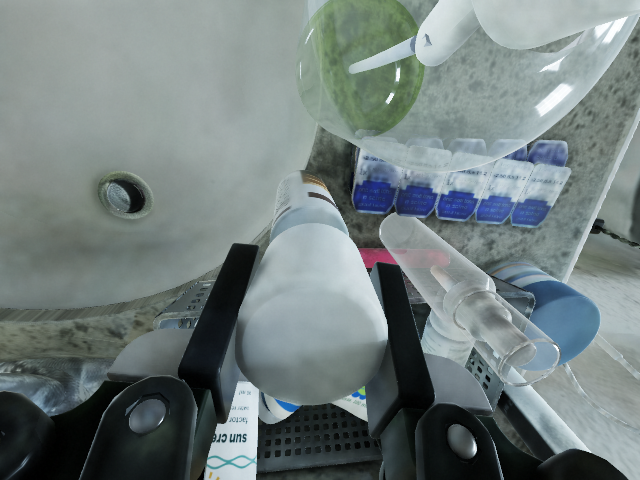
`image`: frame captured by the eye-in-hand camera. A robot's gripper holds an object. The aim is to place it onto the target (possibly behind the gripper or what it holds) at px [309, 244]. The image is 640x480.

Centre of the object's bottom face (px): (312, 270)
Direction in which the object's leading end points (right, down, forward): [-0.02, -0.31, 0.95]
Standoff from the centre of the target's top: 26.4 mm
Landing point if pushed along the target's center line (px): (307, 239)
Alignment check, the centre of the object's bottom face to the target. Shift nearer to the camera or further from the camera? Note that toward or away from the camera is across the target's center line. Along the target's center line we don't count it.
Further
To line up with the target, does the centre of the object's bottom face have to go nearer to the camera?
No
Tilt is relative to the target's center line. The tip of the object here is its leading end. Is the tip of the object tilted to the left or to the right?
The tip is tilted to the right.
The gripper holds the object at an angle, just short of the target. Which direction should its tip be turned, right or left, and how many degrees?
Left, 4 degrees
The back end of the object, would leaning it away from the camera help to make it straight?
Yes
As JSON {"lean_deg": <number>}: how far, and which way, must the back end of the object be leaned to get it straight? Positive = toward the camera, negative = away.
{"lean_deg": -7}
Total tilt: 8°
